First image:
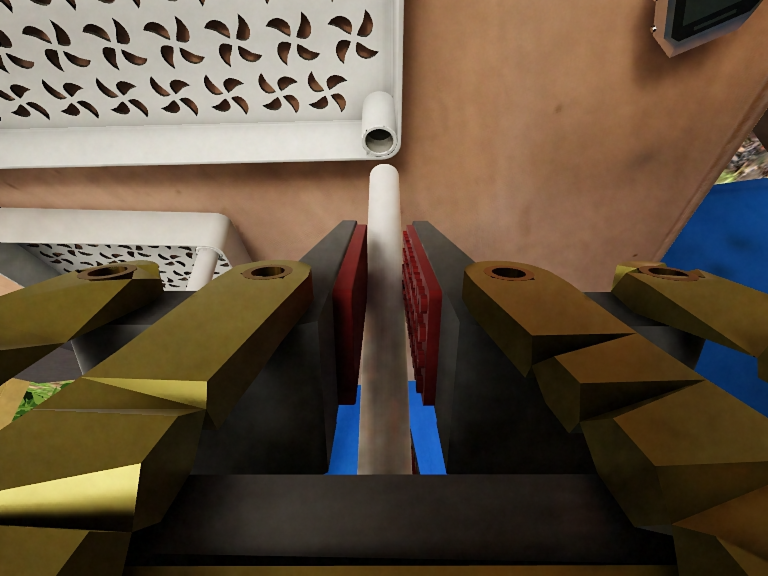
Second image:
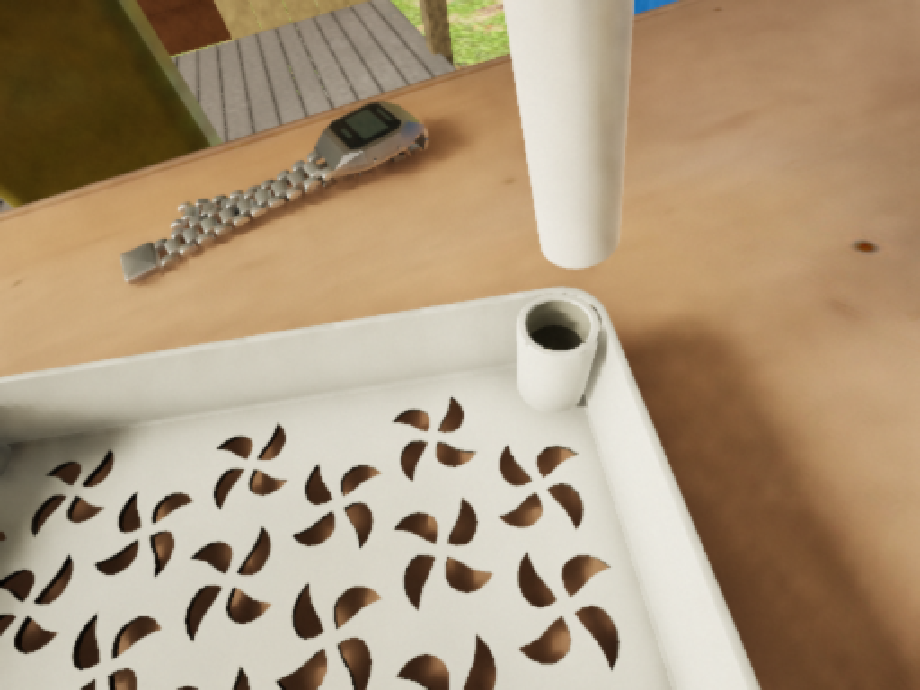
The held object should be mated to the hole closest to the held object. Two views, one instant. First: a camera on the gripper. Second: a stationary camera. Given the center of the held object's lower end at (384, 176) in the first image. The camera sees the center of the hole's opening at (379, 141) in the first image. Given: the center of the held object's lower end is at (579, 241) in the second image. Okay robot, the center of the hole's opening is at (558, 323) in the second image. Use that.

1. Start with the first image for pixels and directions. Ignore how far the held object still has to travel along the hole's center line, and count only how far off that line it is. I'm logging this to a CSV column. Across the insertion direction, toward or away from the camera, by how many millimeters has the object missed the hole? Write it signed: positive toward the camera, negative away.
-2.2
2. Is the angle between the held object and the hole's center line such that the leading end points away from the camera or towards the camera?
away
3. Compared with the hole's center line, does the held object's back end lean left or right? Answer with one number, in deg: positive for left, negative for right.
0
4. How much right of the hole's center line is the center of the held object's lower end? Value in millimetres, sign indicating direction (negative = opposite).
2.1
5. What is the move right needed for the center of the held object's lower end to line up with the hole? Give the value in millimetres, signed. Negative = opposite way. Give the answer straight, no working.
-2.1
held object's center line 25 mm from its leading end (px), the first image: (384, 215)
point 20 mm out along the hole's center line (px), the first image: (379, 174)
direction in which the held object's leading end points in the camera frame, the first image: [0.00, -0.78, 0.62]
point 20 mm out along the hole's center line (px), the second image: (569, 246)
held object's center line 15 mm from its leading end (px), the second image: (575, 158)
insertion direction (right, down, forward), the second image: [0.12, 0.56, 0.82]
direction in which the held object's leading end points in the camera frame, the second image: [0.27, 0.52, 0.81]
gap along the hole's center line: 18.9 mm
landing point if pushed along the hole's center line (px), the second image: (567, 313)
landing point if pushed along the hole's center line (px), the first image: (384, 146)
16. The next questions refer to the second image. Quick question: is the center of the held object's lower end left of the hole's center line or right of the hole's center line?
right
